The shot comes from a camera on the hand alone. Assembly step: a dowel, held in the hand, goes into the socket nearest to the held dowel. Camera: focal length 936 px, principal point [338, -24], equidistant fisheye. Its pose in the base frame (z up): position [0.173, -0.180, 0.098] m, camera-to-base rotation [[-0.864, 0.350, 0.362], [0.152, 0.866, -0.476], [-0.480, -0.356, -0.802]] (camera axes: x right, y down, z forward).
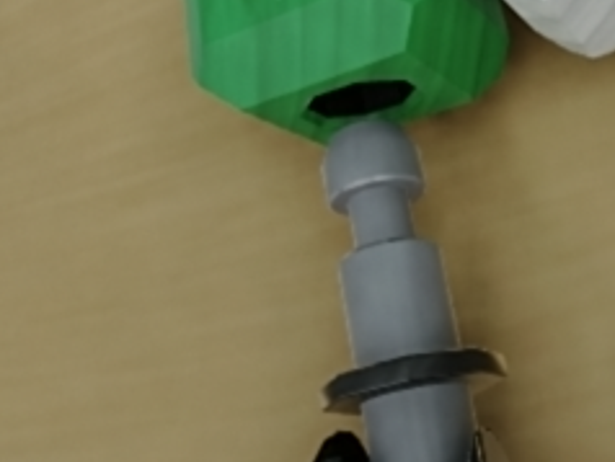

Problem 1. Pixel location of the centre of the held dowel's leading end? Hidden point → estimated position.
[365, 134]

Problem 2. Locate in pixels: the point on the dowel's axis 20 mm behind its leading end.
[401, 323]

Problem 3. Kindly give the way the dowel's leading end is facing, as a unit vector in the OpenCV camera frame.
[-0.15, -0.81, 0.57]

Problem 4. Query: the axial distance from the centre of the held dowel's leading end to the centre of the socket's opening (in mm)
3

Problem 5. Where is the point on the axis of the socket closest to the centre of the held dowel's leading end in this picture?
[367, 134]

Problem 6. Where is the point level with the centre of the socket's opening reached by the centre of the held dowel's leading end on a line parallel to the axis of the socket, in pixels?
[360, 104]

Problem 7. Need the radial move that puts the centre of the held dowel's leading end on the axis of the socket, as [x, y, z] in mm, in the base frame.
[-0.2, 0.0, 0.1]

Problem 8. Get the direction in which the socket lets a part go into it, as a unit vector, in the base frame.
[0.00, -1.00, 0.03]

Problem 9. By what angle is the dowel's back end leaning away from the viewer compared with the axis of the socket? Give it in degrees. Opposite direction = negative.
-8

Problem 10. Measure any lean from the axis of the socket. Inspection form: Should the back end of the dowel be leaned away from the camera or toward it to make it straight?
The back end should be leaned 8° away from the camera.

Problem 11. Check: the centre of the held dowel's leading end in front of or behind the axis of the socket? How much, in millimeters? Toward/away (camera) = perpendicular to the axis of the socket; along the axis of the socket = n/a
0 mm
